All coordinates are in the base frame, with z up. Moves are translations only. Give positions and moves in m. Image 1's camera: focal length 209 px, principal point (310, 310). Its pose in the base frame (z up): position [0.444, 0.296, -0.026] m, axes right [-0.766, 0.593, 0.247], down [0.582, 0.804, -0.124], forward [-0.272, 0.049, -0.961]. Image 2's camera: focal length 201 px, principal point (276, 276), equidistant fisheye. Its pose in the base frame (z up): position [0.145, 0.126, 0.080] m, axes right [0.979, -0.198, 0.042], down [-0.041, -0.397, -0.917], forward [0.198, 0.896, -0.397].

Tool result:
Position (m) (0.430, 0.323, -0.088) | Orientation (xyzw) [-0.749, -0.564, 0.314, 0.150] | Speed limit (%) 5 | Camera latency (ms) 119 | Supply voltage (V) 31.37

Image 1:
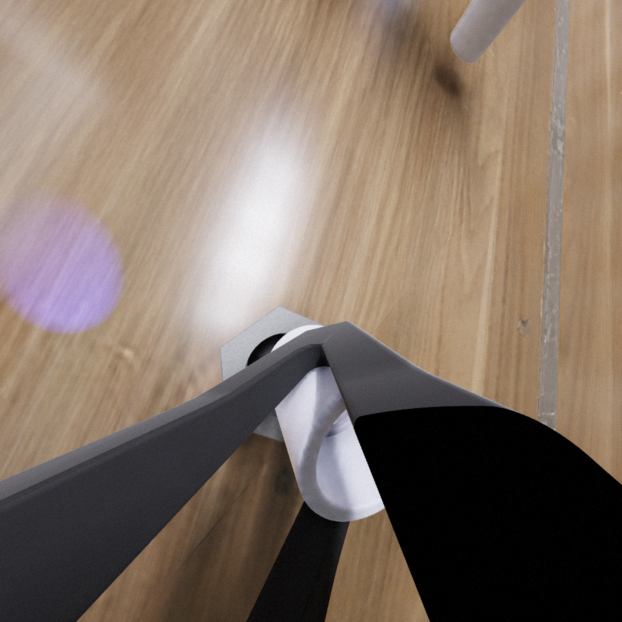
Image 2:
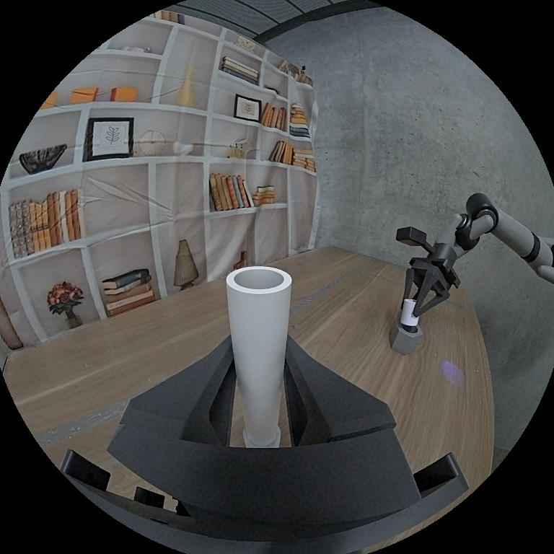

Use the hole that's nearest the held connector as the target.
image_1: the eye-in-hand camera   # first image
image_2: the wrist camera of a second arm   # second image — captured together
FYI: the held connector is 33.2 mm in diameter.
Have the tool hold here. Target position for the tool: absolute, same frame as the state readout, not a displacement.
(0.430, 0.323, -0.088)
